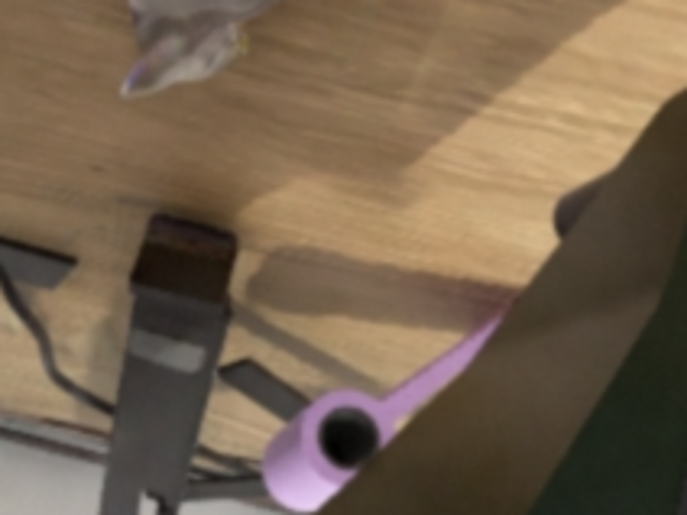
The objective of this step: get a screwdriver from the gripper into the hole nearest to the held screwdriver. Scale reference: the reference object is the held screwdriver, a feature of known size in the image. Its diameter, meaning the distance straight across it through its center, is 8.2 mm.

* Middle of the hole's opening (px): (349, 438)
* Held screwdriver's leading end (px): (576, 224)
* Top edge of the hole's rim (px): (350, 411)
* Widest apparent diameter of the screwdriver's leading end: 65 px
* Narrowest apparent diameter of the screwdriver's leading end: 51 px
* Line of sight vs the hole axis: 19°
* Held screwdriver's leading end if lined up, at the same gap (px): (627, 250)
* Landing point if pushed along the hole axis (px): (318, 424)
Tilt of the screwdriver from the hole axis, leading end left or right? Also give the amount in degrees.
Can't tell exactly from this view: somewhere between 47° left and 13° right. A closer look or another angle would help.
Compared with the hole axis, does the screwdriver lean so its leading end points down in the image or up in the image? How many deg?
Can't tell exactly from this view: probably between 47° up and 14° down. A closer look or another angle would help.
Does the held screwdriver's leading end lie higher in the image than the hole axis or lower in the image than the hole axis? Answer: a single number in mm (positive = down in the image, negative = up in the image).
-2
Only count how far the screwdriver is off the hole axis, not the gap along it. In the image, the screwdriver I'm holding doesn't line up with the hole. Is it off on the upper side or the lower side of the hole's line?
upper
